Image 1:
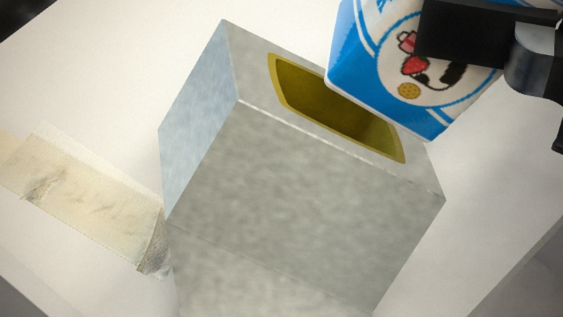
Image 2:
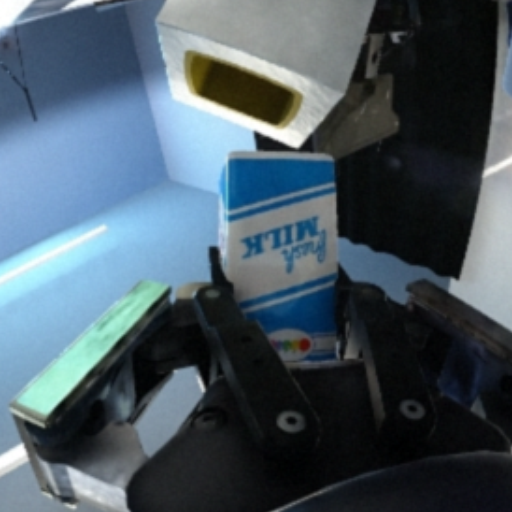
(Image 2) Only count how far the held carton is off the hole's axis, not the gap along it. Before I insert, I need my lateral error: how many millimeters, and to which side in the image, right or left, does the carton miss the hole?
22.2 mm, right
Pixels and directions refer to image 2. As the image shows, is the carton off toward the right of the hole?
Yes
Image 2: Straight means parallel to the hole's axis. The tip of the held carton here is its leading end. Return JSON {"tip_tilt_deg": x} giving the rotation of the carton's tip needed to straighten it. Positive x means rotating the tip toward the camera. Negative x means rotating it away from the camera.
{"tip_tilt_deg": 3}
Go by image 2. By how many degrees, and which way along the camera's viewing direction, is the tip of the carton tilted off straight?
3° away from the camera
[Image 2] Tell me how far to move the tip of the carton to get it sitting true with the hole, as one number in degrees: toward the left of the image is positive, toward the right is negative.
-23°
